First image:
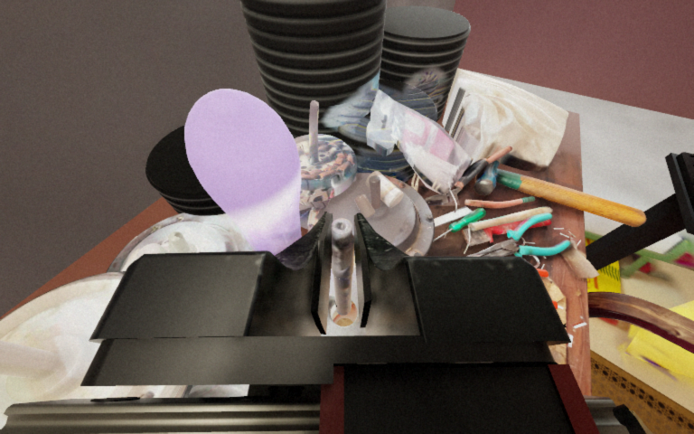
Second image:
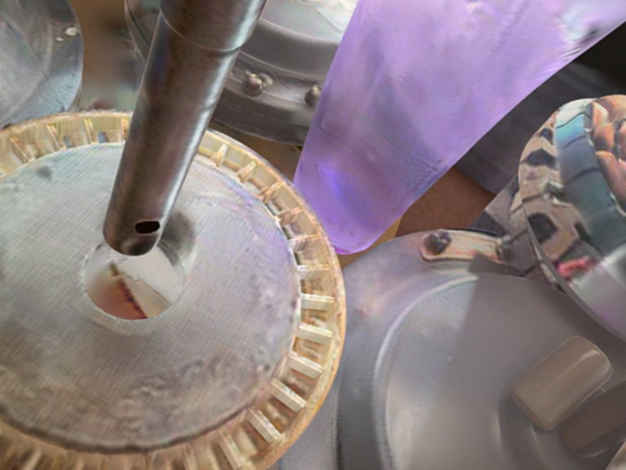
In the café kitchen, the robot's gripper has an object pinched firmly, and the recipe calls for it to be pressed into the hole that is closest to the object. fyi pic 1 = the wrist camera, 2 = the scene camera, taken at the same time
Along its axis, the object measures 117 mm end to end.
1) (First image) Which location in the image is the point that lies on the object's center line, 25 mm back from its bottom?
x=343, y=296
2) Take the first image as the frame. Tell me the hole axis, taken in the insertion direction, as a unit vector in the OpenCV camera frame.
[0.00, 0.58, 0.81]
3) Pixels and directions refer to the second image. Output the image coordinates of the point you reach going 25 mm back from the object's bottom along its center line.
x=151, y=173
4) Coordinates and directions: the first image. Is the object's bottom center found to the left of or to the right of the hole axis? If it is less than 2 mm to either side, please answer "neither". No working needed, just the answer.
neither
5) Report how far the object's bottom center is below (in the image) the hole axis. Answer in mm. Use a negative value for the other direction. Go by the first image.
2
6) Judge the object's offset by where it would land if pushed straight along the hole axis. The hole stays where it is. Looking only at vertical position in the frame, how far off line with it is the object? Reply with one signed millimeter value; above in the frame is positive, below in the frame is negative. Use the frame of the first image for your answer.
-2 mm
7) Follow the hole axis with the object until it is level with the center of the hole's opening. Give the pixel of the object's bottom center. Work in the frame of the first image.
x=343, y=314
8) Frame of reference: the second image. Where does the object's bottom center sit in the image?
x=131, y=232
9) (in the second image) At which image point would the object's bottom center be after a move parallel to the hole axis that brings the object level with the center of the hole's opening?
x=127, y=274
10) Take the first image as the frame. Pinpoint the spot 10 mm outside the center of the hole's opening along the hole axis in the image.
x=343, y=309
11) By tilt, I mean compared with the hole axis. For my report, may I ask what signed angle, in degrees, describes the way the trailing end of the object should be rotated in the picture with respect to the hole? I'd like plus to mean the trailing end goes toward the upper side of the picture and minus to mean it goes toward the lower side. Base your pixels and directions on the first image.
-7°
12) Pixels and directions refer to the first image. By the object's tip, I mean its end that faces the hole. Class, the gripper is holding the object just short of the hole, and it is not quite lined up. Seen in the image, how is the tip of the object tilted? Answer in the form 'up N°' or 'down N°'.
down 7°
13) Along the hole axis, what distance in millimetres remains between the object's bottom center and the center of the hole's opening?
22 mm
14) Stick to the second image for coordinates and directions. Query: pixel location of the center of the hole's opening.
x=135, y=275
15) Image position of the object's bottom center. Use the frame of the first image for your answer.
x=343, y=308
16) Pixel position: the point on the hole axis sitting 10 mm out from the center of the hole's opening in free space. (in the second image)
x=137, y=257
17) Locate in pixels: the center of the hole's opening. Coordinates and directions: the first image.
x=343, y=311
